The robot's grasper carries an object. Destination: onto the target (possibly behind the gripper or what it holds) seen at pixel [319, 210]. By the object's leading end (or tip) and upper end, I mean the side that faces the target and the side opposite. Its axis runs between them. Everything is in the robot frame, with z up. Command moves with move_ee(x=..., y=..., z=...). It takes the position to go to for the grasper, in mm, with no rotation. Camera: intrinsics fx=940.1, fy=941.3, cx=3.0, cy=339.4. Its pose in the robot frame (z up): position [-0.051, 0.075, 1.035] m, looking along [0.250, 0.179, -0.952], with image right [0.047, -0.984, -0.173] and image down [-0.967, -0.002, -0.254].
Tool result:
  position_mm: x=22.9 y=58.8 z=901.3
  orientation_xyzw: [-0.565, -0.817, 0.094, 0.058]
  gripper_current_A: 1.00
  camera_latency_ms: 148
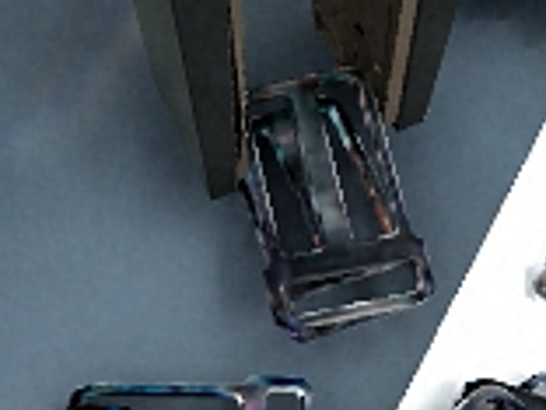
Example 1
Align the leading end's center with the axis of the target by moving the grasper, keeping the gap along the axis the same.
move_ee(x=23.3, y=58.6, z=901.3)
